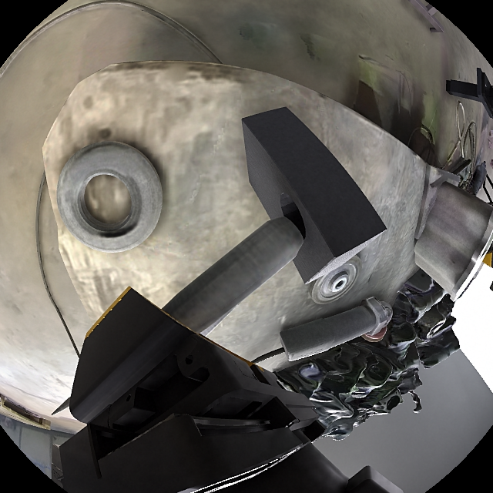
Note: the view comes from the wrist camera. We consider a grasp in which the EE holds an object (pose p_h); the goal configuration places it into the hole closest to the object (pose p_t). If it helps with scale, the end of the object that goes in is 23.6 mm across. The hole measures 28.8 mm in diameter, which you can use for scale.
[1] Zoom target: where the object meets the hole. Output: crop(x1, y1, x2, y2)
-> crop(120, 100, 370, 350)
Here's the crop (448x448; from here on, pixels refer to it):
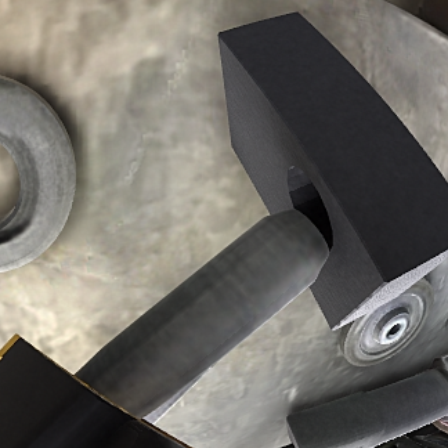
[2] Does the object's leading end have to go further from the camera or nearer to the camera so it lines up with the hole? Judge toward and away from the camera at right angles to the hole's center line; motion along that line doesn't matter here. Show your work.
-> Leading end at (308, 232), hole at (308, 209)
Gap along the axis ≈ 4.9 mm
Pushed straight in, it lands at (322, 226)
Its miss has a component of 6.1 px nearer to the camera
Scale that way ≈ 1.05 px/mm
Offset = 6.1 / 1.05 = 5.8 mm
So: Further
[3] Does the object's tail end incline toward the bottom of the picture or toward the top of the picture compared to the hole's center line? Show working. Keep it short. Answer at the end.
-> Leading end at (308, 232)
50 mm back along its center line: (175, 342)
If it were straight, that would be at (151, 302)
The difference has a component of 45.5 px toward the bottom of the picture
At about 3.5 px/mm, that's 45.5 / 3.5 = 13.0 mm
Its tail end leans asin(13.0 / 50) = 15° that way, so its leading end points toward the top of the picture
So: Down
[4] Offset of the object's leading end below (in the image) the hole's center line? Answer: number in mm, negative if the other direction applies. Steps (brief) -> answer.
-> Leading end at (308, 232), hole at (308, 209)
Gap along the axis ≈ 4.9 mm
Pushed straight in, it lands at (322, 226)
Its miss has a component of 20.6 px toward the bottom of the picture
Scale that way ≈ 3.28 px/mm
Offset = 20.6 / 3.28 = 6.3 mm
So: 6.3
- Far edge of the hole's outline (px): (297, 216)
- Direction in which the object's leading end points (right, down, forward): [0.77, -0.63, 0.08]
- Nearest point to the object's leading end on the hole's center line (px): (295, 215)
